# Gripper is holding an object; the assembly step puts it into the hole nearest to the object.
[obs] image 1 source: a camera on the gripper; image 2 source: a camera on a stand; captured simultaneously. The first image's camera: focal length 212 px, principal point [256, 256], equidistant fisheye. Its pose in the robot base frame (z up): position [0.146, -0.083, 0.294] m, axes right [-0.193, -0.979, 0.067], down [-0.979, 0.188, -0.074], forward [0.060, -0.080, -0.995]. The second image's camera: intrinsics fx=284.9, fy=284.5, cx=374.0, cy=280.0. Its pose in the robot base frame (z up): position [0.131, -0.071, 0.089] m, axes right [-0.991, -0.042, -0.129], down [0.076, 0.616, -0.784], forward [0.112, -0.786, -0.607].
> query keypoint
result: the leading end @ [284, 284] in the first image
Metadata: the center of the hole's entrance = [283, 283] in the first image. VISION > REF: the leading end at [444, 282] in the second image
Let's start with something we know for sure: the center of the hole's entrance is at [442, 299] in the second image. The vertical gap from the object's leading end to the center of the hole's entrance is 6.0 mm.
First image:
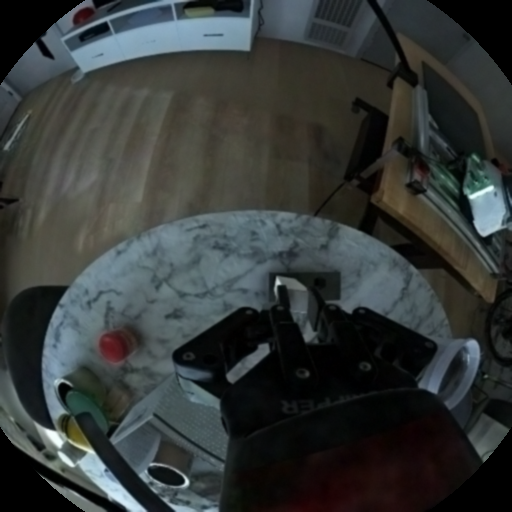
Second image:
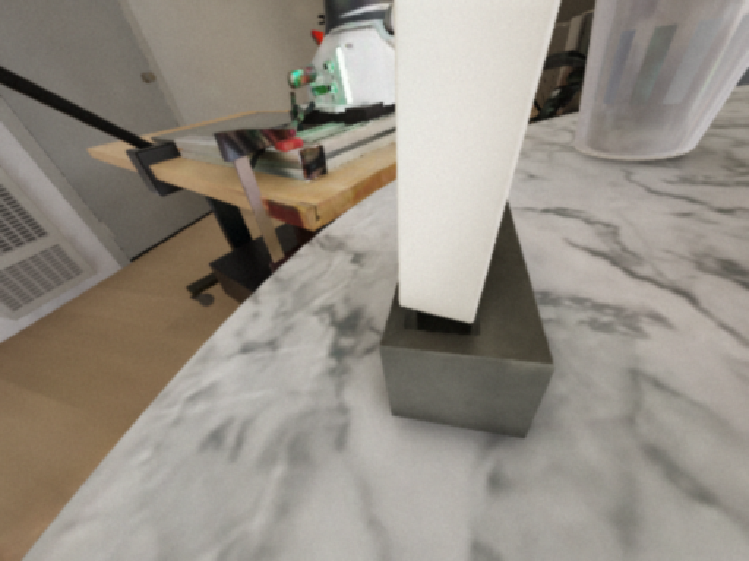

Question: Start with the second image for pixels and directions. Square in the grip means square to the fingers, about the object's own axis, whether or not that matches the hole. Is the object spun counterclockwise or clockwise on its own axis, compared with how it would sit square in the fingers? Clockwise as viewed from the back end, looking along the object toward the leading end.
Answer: Clockwise
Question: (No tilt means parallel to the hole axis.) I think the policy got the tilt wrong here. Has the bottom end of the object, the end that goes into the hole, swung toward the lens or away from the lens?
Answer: away
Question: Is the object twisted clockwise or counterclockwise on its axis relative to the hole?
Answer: Clockwise
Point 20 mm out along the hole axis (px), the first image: [287, 284]
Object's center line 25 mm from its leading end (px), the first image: [286, 287]
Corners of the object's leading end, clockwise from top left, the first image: [276, 275], [295, 278], [292, 292], [273, 290]
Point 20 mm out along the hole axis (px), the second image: [444, 236]
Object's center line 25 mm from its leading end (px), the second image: [456, 197]
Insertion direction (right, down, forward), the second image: [0.13, 0.78, 0.61]
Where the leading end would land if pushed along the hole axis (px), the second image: [444, 299]
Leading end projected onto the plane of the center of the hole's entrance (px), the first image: [283, 284]
